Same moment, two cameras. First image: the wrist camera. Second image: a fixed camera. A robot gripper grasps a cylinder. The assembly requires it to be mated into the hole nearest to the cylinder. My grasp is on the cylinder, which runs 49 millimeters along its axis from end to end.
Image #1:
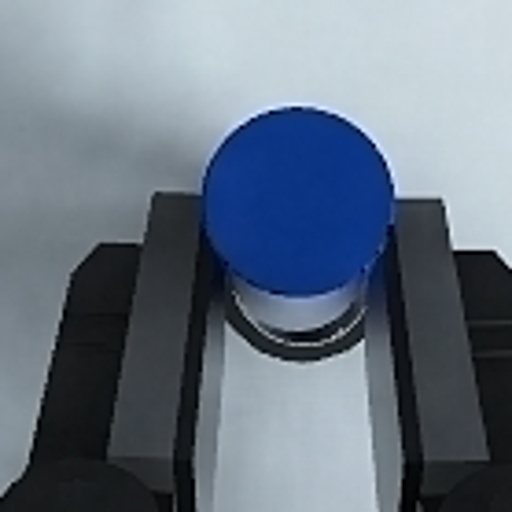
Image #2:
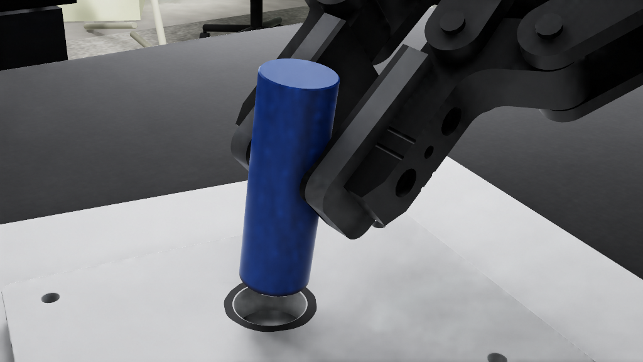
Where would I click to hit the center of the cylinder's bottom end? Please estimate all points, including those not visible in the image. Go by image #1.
x=296, y=264
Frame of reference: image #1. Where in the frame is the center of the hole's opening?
x=303, y=277
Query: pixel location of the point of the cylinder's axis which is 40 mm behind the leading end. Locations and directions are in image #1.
x=297, y=216
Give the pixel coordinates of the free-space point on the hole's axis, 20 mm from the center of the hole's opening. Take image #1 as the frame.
x=325, y=256
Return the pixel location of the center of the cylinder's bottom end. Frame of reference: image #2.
x=274, y=276
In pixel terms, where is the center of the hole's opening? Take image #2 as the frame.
x=270, y=303
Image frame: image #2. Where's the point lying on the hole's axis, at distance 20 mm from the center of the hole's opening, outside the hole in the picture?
x=270, y=228
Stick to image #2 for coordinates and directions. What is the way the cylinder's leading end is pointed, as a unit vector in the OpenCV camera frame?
[-0.13, 0.87, 0.48]
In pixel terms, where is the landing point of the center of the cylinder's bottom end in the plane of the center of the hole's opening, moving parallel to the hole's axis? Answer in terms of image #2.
x=274, y=307
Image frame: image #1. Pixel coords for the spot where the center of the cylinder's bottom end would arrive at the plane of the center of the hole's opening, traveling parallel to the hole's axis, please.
x=288, y=273
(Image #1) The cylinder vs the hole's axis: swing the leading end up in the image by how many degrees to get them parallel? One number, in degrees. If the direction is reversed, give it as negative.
-1.3
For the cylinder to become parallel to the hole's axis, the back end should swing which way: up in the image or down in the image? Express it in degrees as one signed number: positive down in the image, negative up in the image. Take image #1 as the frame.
-1.3
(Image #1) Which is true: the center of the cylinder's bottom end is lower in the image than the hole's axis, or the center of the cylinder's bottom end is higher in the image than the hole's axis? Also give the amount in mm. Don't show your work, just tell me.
higher, 0.5 mm
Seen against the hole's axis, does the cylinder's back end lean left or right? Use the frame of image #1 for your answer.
left
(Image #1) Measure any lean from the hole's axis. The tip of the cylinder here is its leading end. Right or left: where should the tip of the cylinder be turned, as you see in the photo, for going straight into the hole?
left
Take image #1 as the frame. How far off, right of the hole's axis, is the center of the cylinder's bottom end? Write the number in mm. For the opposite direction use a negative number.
-1.9
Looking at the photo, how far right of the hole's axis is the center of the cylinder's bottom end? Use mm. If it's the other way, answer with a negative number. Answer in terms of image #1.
-1.9
